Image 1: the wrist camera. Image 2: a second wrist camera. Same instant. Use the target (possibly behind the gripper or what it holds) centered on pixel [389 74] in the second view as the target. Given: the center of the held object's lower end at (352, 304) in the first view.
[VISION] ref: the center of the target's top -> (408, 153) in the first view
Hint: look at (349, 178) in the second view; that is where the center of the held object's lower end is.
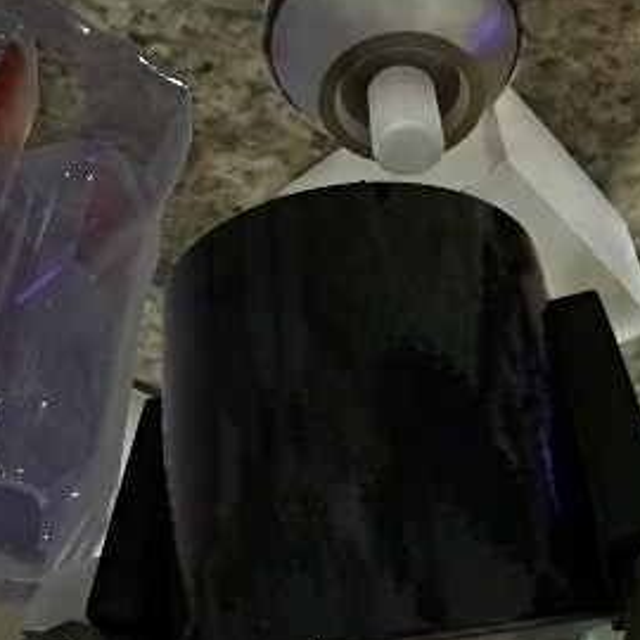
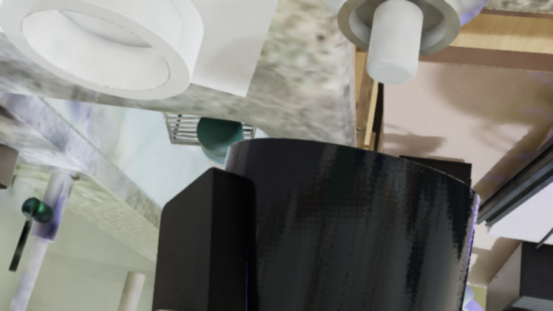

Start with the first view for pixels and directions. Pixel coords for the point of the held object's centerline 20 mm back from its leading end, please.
(371, 441)

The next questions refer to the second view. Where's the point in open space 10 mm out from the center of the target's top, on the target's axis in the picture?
(384, 111)

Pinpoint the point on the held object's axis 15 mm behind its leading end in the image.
(334, 249)

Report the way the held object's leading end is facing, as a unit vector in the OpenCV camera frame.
[0.22, -0.95, 0.22]

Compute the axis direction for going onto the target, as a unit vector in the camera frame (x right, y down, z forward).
[0.19, -0.92, 0.35]

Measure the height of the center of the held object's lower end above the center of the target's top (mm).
30.6

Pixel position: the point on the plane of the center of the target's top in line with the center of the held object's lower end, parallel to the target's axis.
(369, 53)

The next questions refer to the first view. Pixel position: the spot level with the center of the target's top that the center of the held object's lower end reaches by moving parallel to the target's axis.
(348, 155)

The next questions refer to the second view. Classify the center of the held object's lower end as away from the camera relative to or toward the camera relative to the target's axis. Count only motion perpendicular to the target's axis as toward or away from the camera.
Toward

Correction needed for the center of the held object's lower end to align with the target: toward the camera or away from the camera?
Away

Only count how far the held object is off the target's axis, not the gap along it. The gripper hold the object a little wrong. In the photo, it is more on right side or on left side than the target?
Left side

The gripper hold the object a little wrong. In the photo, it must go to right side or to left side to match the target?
Right side

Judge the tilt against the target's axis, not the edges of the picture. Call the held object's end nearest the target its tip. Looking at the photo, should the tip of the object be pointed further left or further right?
It should be pointed further left.

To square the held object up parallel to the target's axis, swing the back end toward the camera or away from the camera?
Toward

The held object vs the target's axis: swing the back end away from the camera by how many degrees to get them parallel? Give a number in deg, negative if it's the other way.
-8
